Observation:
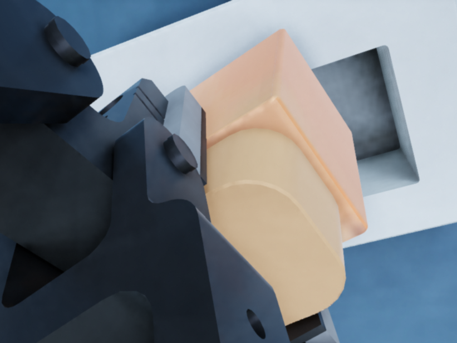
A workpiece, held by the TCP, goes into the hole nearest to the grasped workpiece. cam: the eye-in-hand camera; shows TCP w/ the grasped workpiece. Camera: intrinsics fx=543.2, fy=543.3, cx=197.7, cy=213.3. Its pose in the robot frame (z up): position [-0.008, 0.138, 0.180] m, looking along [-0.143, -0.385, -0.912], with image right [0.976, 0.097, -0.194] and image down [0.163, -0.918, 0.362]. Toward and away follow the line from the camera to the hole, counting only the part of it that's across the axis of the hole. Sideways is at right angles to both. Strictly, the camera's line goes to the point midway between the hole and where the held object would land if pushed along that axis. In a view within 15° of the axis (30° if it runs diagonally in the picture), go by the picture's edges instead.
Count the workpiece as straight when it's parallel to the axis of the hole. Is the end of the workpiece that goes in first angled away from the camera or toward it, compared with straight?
toward
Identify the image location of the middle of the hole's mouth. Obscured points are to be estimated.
(272, 154)
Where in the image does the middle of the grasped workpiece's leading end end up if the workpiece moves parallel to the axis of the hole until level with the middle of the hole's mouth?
(216, 141)
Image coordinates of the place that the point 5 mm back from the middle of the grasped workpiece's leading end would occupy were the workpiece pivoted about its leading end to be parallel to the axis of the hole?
(207, 154)
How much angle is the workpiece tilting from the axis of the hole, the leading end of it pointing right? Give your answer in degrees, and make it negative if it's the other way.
-7
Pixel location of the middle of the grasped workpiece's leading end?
(211, 149)
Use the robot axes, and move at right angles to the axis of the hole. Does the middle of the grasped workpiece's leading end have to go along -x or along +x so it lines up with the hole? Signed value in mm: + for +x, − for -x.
15
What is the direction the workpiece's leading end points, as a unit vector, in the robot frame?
[-0.06, 0.21, -0.98]
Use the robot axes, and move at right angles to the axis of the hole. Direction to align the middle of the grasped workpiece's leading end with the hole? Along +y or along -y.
-y
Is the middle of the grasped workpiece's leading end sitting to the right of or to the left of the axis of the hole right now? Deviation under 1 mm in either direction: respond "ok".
left
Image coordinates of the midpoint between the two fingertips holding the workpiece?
(207, 205)
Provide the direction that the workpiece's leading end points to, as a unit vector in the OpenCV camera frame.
[0.15, -0.56, 0.82]
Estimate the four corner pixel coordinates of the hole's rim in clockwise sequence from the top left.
(134, 128), (387, 43), (420, 182), (179, 243)
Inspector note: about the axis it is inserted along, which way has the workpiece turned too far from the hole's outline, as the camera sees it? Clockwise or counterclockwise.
counterclockwise
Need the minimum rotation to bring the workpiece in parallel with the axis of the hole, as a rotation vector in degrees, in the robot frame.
[-12, -3, 0]
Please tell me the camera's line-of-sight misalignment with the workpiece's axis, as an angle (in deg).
28°
